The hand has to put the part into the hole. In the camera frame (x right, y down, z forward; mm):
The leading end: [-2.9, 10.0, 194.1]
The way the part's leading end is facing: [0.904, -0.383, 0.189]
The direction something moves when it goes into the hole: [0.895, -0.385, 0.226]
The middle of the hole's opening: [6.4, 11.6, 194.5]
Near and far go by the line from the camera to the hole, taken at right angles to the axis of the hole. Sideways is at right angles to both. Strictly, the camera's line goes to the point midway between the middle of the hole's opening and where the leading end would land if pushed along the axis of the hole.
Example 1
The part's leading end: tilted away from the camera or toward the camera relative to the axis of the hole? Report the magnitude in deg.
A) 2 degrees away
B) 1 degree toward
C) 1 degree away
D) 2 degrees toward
D
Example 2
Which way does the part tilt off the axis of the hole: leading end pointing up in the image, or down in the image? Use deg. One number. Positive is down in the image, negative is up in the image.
0
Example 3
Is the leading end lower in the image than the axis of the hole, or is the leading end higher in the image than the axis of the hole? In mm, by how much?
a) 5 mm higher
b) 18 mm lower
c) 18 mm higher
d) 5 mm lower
a
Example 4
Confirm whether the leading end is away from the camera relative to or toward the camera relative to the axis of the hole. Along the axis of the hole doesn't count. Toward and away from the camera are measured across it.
Away
